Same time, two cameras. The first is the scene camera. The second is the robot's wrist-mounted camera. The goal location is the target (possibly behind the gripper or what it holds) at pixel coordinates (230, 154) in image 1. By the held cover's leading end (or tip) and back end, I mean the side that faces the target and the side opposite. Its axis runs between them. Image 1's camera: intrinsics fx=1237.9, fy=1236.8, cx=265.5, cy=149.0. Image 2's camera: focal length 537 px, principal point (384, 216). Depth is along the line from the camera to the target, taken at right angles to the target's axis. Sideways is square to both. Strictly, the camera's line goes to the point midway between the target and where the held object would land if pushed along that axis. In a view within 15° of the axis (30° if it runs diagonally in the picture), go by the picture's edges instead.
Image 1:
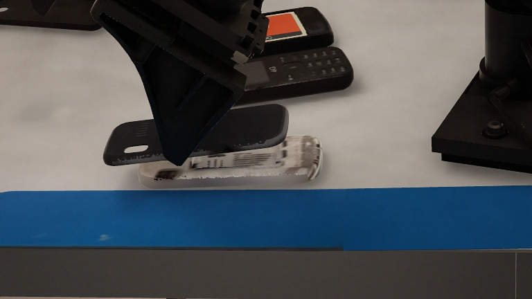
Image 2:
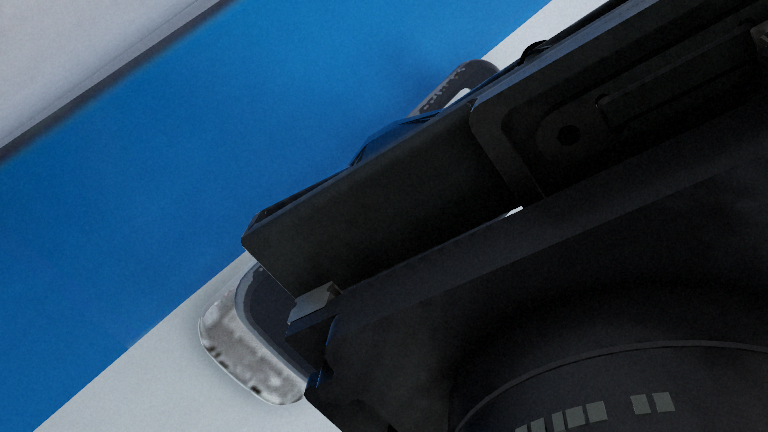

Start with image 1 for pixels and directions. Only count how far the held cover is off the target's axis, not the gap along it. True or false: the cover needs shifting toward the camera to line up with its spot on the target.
False
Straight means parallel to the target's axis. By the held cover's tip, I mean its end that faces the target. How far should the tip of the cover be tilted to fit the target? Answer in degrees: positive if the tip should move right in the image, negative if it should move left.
-5°
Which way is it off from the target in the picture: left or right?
Left
